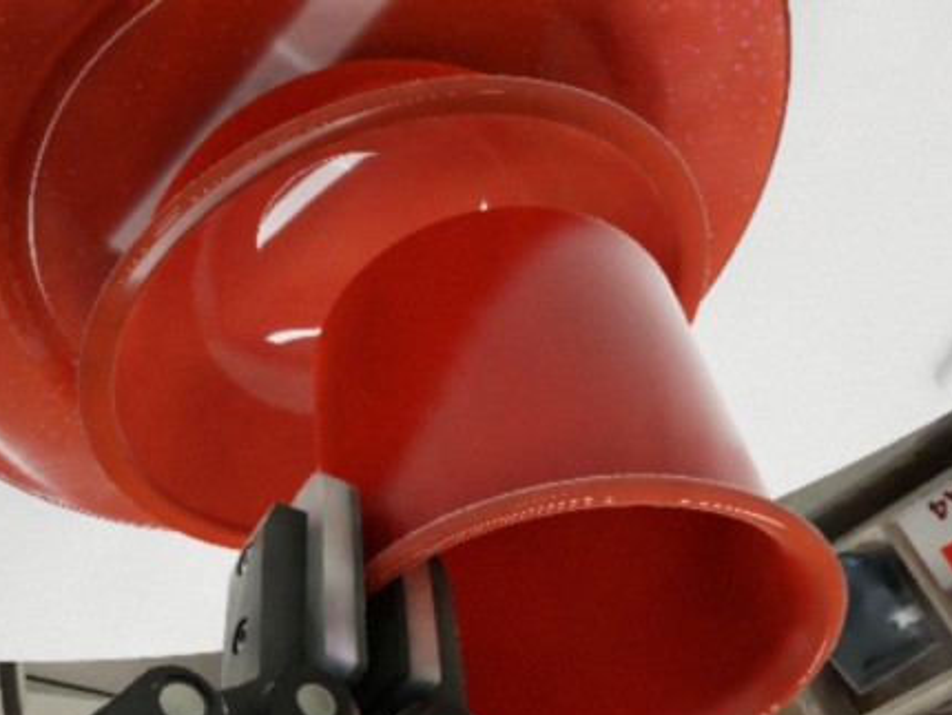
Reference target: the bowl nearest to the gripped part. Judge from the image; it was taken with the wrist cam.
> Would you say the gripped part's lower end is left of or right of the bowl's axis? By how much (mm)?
20.1 mm right
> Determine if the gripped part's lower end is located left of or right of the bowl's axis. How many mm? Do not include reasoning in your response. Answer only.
20.1 mm right
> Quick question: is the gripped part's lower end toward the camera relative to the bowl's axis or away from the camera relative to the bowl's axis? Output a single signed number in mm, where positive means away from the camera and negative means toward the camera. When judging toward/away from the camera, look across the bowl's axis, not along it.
-28.7
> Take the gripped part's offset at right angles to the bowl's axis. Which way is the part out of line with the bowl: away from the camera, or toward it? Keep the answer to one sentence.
It is out of line toward the camera.
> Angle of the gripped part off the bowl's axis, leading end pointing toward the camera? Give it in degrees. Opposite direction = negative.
-11
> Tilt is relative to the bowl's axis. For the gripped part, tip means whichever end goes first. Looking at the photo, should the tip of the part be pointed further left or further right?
It should be pointed further left.
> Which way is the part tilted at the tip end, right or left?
Right
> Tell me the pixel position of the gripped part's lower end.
[494, 362]
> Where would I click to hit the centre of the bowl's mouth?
[406, 374]
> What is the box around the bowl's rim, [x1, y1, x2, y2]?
[110, 117, 679, 543]
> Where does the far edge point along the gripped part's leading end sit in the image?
[533, 476]
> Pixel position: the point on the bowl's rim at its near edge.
[297, 157]
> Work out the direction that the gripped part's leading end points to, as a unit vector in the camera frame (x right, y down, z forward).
[-0.10, -0.75, 0.65]
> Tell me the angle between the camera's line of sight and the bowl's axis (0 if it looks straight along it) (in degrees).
51
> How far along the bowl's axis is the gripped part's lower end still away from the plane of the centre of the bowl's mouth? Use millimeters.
30.5 mm
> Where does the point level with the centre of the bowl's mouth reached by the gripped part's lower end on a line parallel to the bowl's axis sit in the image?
[449, 268]
